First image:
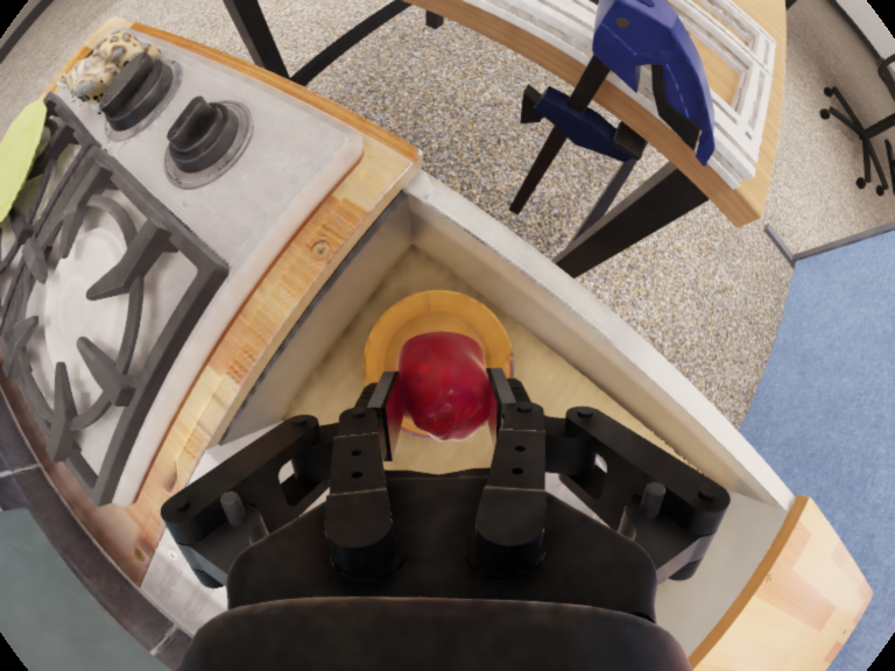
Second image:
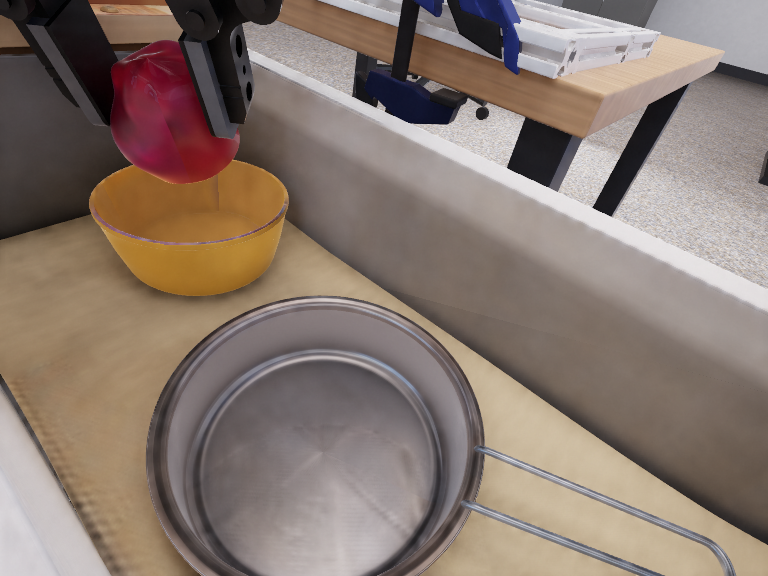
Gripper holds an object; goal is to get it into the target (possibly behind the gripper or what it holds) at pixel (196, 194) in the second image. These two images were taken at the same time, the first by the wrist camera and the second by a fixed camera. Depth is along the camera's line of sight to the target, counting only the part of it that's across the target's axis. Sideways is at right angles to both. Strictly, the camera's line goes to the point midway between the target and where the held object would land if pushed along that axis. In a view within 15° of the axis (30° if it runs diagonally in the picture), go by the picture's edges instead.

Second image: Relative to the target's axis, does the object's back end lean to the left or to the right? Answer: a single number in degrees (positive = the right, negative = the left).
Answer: -9

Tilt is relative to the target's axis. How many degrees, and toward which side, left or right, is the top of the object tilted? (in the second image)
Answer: 9 degrees, left

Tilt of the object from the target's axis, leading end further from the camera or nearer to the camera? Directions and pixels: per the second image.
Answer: Further

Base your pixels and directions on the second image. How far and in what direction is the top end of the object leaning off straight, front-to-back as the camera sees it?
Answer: 31° toward the camera

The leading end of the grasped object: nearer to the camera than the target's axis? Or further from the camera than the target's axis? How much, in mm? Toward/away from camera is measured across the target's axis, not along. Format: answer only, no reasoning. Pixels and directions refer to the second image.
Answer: 0.8 mm nearer

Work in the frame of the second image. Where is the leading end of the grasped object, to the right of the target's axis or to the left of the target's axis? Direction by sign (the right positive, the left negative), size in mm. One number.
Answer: -1.0
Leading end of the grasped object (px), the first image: [439, 367]
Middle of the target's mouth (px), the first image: [438, 365]
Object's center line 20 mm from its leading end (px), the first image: [446, 393]
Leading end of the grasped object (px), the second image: [185, 139]
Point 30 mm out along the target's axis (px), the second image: [187, 129]
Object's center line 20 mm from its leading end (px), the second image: [172, 106]
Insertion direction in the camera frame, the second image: [-0.16, 0.75, 0.64]
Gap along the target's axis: 26.0 mm
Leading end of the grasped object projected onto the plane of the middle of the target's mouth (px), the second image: [193, 195]
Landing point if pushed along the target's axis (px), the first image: [437, 367]

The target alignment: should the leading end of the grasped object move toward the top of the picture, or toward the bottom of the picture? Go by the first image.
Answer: Up
